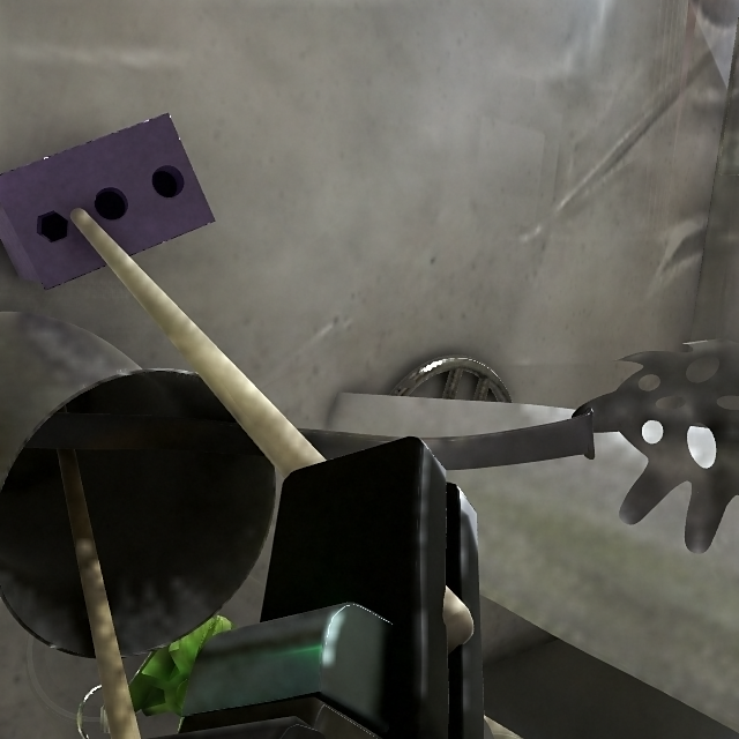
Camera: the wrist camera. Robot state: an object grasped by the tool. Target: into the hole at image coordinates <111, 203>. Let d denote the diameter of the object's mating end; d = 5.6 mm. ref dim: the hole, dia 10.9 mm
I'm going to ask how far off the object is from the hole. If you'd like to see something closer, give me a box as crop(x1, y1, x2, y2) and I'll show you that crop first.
crop(0, 90, 180, 270)
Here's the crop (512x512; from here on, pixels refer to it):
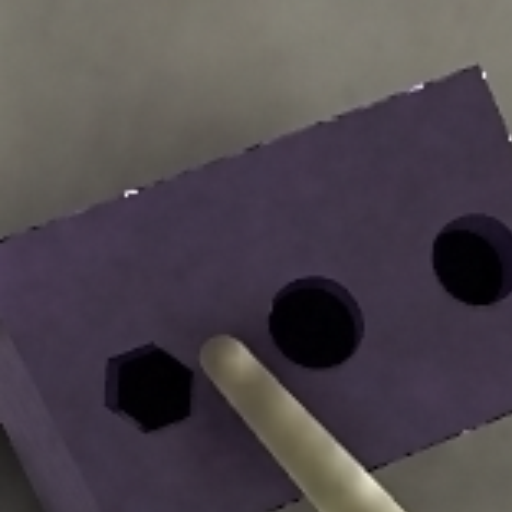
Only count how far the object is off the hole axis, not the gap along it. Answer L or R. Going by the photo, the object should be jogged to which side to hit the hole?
R
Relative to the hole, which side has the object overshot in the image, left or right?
Left
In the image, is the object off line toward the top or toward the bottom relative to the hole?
Toward the bottom
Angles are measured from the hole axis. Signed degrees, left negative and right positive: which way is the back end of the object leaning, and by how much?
+10°
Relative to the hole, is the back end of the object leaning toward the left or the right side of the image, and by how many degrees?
Toward the right side, 10 degrees
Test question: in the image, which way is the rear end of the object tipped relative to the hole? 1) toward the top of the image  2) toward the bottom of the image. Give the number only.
2
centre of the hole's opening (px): (316, 322)
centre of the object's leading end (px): (221, 355)
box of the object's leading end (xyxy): [197, 333, 245, 378]
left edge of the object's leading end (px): (197, 356)
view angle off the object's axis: 16 degrees
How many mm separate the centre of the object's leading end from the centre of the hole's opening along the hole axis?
Unclear from nearly end-on: probably 0 to 9 mm. A side view would settle it.
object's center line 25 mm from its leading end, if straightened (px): (217, 349)
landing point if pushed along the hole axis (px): (221, 355)
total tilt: 17 degrees
